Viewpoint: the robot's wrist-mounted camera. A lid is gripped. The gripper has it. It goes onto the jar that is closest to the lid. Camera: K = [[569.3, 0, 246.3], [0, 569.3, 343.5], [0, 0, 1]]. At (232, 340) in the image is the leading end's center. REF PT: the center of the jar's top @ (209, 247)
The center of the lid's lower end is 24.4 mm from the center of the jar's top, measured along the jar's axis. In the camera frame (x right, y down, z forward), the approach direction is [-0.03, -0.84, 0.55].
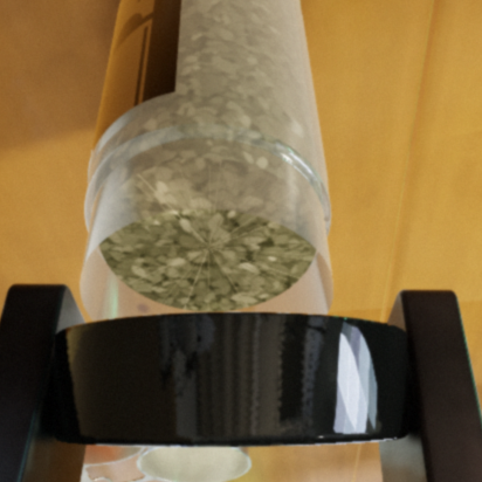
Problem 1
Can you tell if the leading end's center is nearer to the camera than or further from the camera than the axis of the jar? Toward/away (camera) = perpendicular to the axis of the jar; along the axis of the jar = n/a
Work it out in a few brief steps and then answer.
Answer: Leading end at (232, 340), jar at (209, 247)
Gap along the axis ≈ 24.4 mm
Pushed straight on, it lands at (230, 211)
Its miss has a component of 35.8 px nearer to the camera
Scale that way ≈ 4.39 px/mm
Offset = 35.8 / 4.39 = 8.2 mm
=> nearer
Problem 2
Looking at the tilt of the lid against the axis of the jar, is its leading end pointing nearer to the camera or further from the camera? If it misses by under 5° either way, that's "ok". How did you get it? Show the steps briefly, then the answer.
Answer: If it were straight, the lid would be seen about 56° from end-on
It's seen about 83° from end-on
Its tail end leans 83 - 56 = 27° further from the camera, so its leading end points nearer to the camera
=> nearer
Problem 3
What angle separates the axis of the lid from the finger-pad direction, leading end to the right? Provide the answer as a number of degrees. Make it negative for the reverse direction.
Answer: -1
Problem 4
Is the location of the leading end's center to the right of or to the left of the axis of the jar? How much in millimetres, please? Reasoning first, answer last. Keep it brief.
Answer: Leading end at (232, 340), jar at (209, 247)
Gap along the axis ≈ 24.4 mm
Pushed straight on, it lands at (230, 211)
Its miss has a component of 21.2 px to the right
Scale that way ≈ 6.13 px/mm
Offset = 21.2 / 6.13 = 3.5 mm
=> 3.5 mm right
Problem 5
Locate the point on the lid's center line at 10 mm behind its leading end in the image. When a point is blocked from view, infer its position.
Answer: (232, 415)
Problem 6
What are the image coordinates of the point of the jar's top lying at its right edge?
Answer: (318, 247)
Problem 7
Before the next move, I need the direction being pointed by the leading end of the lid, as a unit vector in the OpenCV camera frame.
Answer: [-0.01, -0.99, 0.12]
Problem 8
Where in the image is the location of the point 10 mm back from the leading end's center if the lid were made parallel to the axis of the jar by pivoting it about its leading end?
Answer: (233, 407)
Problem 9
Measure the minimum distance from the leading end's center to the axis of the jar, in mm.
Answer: 8.9
